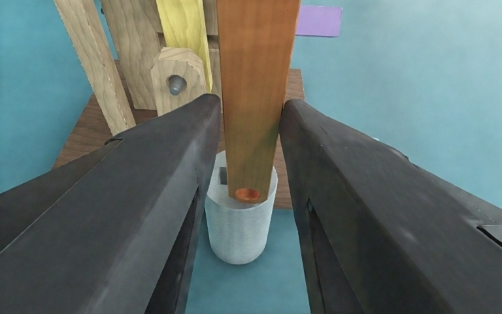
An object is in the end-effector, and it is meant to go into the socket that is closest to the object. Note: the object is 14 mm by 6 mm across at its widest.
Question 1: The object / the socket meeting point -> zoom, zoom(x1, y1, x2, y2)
zoom(110, 60, 320, 270)
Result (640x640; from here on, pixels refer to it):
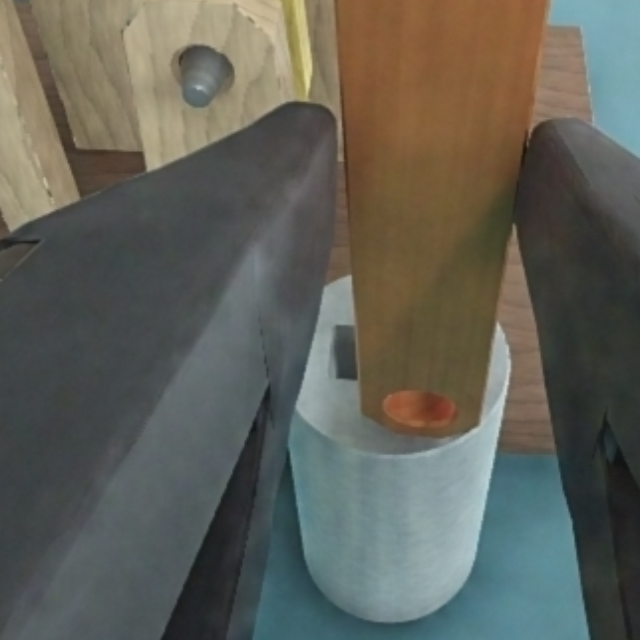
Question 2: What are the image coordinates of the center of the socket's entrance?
(394, 354)
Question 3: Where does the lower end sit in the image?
(421, 414)
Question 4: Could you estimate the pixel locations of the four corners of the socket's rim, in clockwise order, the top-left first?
(333, 324), (459, 330), (459, 385), (326, 378)
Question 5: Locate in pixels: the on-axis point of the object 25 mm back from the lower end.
(427, 298)
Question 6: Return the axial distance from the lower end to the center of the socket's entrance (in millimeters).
0.5 mm
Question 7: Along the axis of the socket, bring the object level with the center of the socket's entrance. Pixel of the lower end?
(421, 416)
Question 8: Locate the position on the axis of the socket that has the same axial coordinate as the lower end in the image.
(394, 352)
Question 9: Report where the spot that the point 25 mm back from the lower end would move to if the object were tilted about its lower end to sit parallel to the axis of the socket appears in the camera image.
(430, 281)
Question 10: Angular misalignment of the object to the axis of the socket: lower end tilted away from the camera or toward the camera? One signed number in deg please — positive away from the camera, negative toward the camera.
5
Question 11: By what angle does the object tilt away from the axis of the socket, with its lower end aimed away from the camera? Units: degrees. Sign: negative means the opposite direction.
5
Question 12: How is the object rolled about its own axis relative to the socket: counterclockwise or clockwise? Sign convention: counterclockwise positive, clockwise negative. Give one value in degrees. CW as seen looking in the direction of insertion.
-4
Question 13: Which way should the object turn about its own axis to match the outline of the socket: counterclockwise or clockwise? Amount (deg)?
counterclockwise, 4 deg
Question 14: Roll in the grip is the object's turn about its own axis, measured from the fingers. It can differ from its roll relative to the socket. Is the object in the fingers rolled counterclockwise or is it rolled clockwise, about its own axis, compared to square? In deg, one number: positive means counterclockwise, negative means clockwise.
-4
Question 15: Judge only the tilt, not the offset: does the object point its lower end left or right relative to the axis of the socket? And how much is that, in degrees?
right, 1 deg
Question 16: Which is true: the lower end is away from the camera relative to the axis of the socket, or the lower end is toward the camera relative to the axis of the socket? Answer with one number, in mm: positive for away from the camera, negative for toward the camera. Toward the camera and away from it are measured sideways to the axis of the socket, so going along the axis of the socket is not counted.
-9.2
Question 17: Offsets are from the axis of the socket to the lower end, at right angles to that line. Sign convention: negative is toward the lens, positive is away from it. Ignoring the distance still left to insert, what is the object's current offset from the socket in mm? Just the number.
-9.2
